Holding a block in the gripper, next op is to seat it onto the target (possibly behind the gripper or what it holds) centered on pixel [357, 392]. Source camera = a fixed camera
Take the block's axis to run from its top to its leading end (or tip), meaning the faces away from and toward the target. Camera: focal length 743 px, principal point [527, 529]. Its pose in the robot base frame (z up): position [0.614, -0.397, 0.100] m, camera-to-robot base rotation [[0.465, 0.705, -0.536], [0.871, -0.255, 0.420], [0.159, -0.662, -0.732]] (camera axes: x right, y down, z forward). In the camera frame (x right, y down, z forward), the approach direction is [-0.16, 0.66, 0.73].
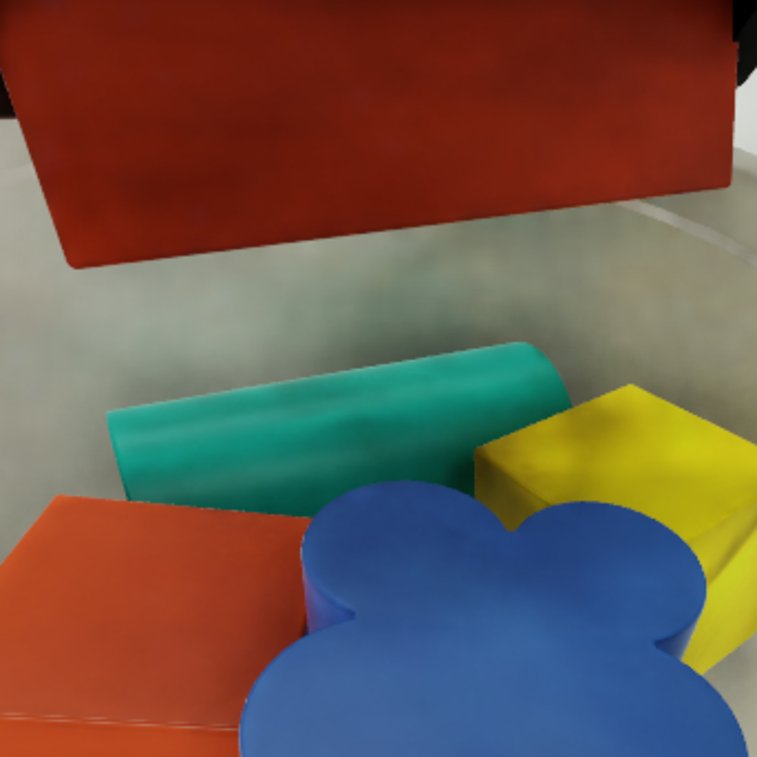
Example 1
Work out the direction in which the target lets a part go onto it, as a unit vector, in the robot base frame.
[0.00, 0.00, -1.00]
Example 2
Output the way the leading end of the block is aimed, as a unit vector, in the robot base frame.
[0.41, 0.03, -0.91]
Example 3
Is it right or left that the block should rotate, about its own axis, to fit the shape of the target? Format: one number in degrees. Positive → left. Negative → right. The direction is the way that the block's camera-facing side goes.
0
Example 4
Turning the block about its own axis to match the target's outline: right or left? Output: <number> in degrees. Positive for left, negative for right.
0
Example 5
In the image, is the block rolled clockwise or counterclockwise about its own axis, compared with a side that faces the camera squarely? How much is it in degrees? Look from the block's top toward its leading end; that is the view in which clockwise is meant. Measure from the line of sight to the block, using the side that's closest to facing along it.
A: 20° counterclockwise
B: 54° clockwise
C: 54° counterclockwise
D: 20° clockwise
A
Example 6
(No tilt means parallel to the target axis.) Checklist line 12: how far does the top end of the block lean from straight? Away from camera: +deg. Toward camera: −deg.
22°
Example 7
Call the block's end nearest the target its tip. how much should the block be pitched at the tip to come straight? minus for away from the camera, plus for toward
-22°
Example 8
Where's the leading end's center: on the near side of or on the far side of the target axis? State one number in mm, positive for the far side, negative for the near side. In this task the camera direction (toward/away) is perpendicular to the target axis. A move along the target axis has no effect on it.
-7.6
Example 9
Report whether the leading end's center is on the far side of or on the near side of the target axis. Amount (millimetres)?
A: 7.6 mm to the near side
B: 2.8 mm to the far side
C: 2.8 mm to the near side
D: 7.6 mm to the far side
A
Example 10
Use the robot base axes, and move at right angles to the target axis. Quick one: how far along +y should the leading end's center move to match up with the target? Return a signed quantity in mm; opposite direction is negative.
-2.0
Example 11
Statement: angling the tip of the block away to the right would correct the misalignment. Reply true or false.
false
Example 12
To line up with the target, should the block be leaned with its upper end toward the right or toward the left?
Its upper end should be leaned toward the right.
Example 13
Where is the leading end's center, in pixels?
[404, 215]
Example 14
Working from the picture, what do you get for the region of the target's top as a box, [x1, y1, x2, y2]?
[107, 340, 558, 463]
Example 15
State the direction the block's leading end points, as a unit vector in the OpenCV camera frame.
[0.07, 0.89, 0.46]
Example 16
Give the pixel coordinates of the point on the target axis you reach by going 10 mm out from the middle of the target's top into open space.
[356, 327]
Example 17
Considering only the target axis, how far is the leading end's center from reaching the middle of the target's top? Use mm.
28.4 mm
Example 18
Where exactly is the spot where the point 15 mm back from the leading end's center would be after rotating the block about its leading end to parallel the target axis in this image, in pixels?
[411, 43]
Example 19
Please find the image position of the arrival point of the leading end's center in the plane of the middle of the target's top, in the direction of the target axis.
[396, 431]
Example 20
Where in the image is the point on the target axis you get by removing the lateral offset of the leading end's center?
[354, 176]
